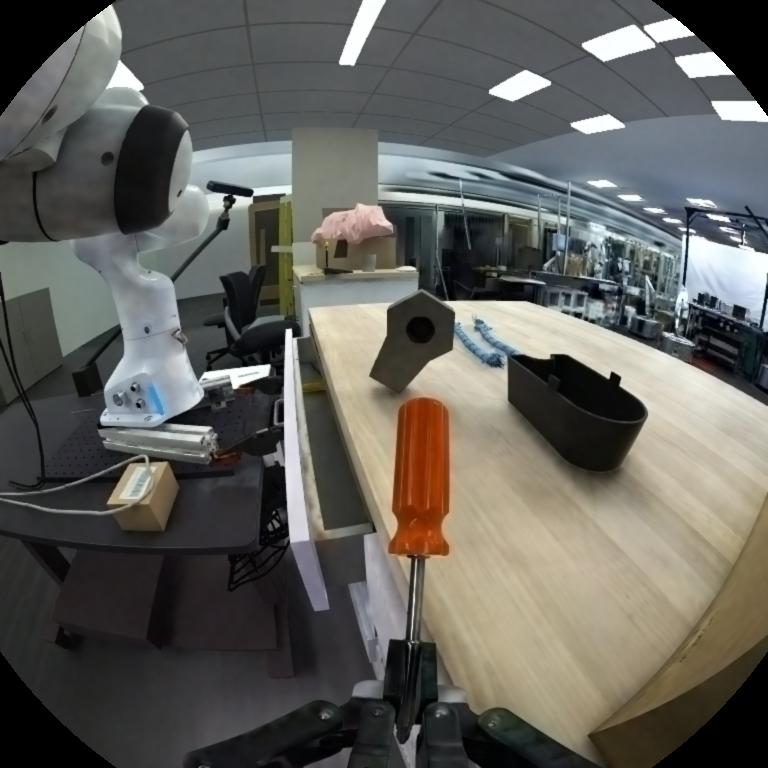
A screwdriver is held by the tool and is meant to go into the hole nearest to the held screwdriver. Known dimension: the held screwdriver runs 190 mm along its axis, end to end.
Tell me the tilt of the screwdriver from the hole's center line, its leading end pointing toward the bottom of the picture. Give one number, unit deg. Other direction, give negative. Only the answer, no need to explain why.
-32
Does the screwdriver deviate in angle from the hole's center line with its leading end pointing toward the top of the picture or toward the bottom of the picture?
up
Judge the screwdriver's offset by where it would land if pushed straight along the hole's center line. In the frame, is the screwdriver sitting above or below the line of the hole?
Above
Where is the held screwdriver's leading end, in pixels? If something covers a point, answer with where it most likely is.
[423, 406]
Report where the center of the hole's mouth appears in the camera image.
[420, 330]
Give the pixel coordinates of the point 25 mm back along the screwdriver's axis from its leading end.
[422, 445]
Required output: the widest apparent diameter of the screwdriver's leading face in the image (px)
44
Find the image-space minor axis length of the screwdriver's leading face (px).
22
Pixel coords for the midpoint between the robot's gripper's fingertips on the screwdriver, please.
[411, 654]
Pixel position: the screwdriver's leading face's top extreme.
[424, 395]
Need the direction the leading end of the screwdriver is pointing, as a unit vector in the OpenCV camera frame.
[0.08, -0.83, 0.56]
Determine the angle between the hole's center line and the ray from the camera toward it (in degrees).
15
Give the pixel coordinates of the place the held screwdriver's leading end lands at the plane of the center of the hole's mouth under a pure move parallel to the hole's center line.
[422, 327]
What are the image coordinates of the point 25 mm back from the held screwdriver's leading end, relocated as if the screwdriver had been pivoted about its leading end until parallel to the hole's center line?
[423, 429]
